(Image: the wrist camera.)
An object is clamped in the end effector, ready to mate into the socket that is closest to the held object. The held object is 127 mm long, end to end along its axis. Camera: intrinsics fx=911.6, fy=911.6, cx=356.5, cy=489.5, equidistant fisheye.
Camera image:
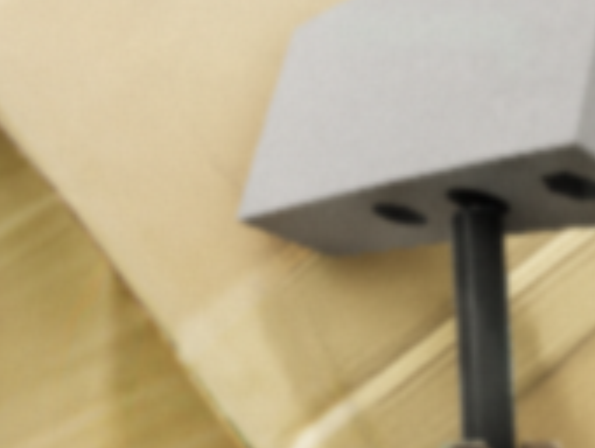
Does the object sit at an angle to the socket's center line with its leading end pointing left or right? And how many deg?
Left, 17°

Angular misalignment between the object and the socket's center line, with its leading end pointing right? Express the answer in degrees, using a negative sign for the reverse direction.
-17

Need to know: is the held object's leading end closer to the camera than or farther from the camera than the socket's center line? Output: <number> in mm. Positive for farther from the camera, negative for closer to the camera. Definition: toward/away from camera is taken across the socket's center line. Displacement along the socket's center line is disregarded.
2
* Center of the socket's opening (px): (477, 201)
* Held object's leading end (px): (475, 210)
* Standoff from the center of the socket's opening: 1 mm
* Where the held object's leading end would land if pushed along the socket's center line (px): (477, 204)
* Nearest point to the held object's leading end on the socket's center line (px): (476, 206)
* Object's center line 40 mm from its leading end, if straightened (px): (428, 403)
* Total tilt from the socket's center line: 17°
